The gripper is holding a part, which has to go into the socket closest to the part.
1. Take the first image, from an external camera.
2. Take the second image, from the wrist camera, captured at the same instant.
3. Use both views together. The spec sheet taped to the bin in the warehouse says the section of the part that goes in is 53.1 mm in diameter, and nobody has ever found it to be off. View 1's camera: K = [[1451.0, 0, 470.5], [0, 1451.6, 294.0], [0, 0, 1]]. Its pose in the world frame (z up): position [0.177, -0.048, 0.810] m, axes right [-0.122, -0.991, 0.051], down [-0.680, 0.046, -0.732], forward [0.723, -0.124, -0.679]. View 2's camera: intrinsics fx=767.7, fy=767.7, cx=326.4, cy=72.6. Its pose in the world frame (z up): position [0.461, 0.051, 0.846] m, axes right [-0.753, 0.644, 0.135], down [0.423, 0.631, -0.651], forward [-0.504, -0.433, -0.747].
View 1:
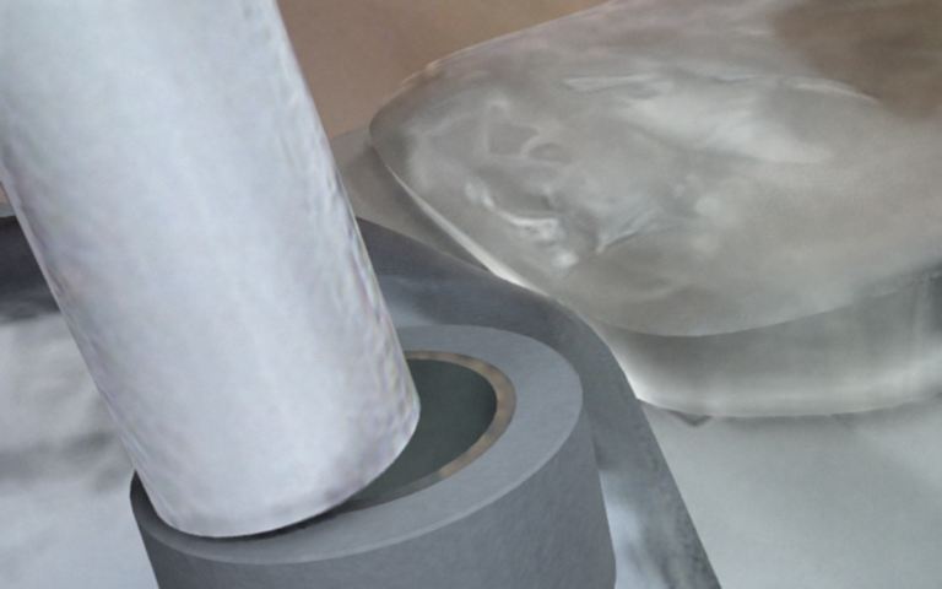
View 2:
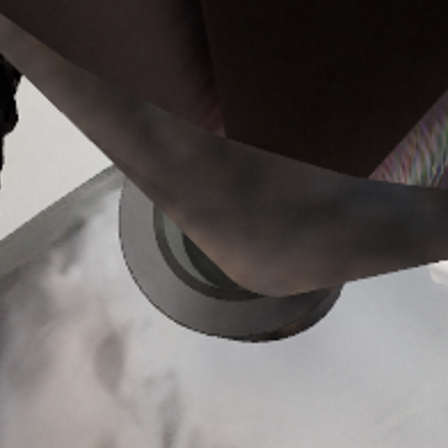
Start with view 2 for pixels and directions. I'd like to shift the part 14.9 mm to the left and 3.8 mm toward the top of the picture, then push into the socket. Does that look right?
No. Swing the part's rear end 6° to the left, pivoting on its leading end. Then make that move, and slide it straight in.
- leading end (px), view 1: (287, 449)
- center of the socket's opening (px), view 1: (355, 426)
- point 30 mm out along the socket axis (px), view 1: (317, 285)
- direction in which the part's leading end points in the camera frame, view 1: [0.28, 0.85, 0.44]
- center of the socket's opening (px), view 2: (239, 210)
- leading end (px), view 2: (279, 219)
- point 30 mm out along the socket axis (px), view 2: (227, 196)
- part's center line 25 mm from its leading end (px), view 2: (281, 211)
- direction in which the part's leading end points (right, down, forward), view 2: [-0.09, 0.29, 0.95]
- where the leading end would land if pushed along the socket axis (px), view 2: (279, 220)
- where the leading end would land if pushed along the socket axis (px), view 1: (291, 463)
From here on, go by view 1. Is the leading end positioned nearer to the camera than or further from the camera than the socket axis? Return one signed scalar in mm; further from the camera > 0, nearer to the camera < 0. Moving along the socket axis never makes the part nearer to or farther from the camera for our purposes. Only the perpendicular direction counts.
-7.6
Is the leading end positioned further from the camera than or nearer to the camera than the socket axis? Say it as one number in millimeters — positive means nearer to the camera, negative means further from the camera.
7.6
